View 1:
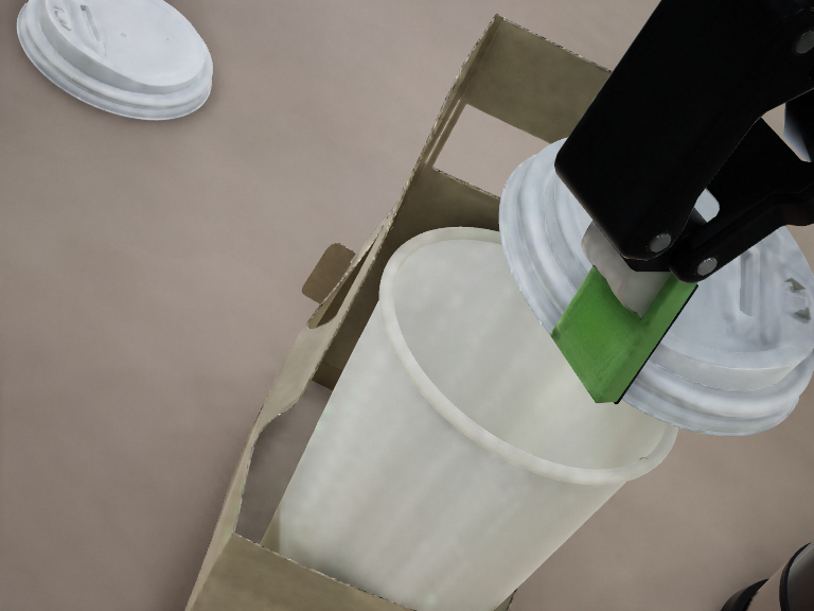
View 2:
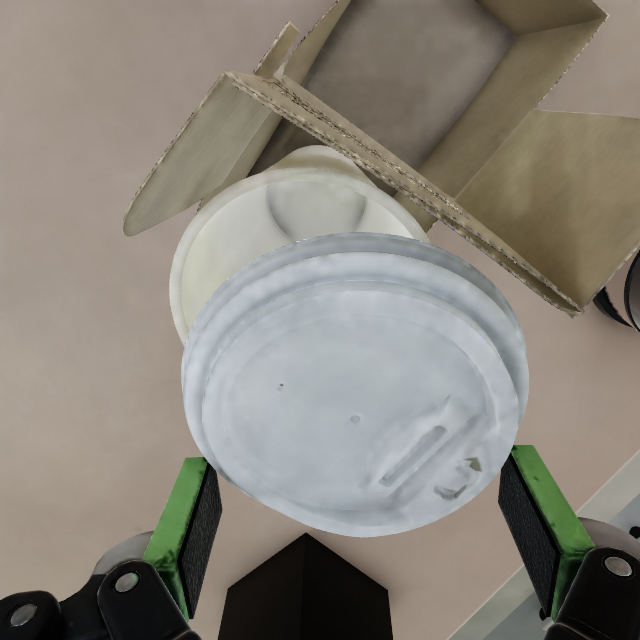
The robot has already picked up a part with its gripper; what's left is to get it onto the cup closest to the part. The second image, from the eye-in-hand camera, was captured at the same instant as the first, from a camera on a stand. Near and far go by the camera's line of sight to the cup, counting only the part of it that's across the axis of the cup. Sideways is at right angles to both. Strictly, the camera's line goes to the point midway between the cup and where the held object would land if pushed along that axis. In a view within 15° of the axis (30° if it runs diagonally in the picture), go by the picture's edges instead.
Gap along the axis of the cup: 33.1 mm
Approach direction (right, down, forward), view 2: [0.01, -0.45, 0.89]
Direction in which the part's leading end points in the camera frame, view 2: [0.00, -0.52, 0.85]
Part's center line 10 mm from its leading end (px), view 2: (354, 418)
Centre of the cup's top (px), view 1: (537, 342)
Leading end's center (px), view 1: (655, 285)
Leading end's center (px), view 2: (352, 392)
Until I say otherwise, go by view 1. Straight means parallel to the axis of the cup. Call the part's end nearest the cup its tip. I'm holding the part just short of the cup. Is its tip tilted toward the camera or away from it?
Away from the camera.
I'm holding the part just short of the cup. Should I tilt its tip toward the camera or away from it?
Toward the camera.
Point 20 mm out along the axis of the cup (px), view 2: (304, 339)
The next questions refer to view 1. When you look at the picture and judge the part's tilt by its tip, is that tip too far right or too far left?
The tip is too far left.
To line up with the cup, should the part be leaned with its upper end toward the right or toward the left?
Its upper end should be leaned toward the left.
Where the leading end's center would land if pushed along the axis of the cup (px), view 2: (348, 334)
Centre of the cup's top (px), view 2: (307, 309)
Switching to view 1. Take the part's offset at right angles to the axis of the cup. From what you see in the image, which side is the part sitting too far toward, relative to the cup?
The right
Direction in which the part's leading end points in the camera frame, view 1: [-0.47, 0.61, 0.64]
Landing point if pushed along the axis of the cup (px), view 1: (590, 369)
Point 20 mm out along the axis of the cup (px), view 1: (574, 291)
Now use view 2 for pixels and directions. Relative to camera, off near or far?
Far
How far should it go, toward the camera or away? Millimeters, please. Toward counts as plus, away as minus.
+9.3 mm
